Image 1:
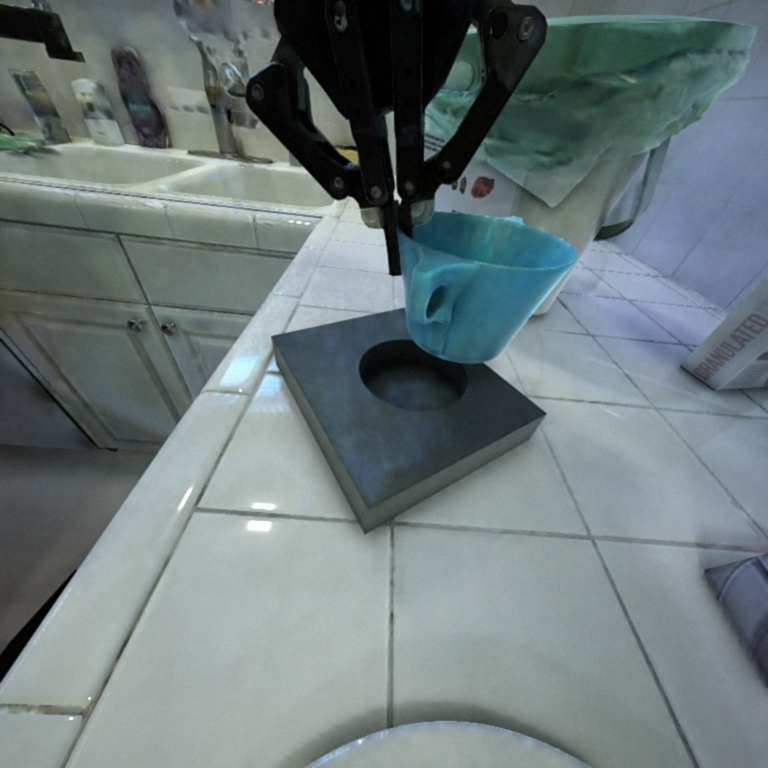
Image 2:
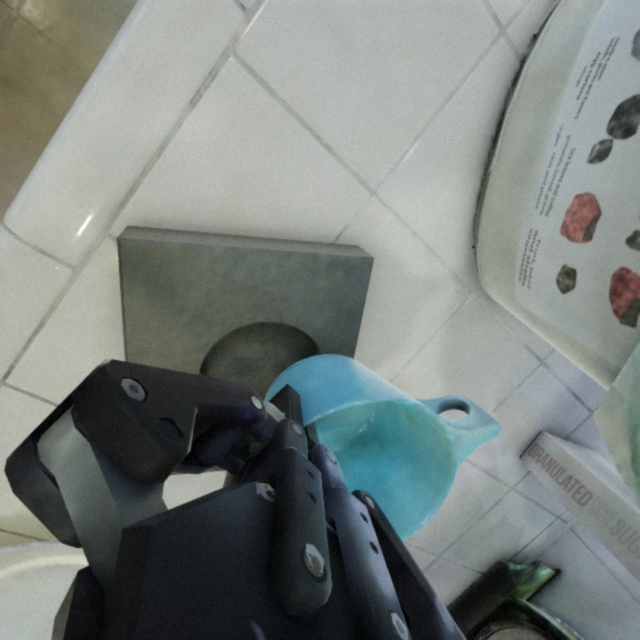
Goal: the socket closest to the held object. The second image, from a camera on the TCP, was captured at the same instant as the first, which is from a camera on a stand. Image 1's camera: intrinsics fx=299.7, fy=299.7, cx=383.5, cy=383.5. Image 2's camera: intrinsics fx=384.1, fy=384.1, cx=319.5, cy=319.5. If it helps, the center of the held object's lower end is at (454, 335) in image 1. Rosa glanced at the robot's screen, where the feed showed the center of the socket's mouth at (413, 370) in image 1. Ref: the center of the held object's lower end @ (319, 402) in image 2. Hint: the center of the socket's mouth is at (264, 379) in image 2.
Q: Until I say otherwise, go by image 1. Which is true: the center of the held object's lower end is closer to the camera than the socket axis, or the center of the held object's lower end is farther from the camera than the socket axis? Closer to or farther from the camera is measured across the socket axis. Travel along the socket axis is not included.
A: Farther

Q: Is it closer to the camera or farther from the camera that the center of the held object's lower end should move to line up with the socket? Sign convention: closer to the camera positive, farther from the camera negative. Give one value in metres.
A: 0.020

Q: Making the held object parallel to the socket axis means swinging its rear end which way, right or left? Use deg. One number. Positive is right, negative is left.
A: 0

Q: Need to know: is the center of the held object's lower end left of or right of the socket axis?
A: Right

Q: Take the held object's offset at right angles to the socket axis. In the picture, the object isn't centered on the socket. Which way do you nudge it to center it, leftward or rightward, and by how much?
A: Leftward, 22 mm
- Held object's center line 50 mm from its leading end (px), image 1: (476, 263)
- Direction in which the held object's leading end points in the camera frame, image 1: [-0.10, 0.74, 0.67]
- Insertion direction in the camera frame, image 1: [-0.10, 0.73, 0.67]
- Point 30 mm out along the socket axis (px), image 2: (271, 409)
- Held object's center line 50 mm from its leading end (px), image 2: (347, 466)
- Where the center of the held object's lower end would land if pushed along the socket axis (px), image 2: (310, 380)
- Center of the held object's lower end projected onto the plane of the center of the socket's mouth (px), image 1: (446, 361)
